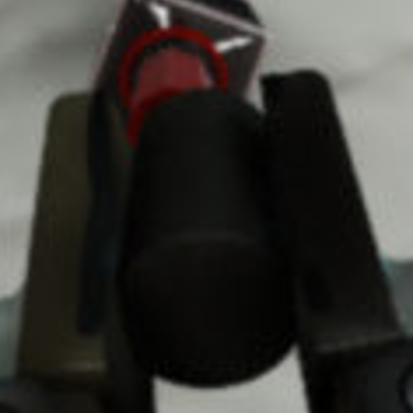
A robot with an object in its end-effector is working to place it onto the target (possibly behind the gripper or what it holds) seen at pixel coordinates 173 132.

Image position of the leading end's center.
(205, 152)
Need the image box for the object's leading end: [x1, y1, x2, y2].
[134, 86, 275, 213]
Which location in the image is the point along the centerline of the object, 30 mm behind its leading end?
(207, 287)
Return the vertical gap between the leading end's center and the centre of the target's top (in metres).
0.014 m
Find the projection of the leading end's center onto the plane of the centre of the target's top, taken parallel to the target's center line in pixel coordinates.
(200, 121)
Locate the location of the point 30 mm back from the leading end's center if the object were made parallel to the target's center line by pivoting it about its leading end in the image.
(221, 250)
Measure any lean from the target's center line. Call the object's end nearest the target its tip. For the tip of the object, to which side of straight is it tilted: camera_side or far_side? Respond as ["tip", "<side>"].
["tip", "camera_side"]
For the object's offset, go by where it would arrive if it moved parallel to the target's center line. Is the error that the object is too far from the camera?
No
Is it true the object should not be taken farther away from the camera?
No
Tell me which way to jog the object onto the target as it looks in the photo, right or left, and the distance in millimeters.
Left, 4 millimeters
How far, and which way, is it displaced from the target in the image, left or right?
4 mm right
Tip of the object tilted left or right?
Right
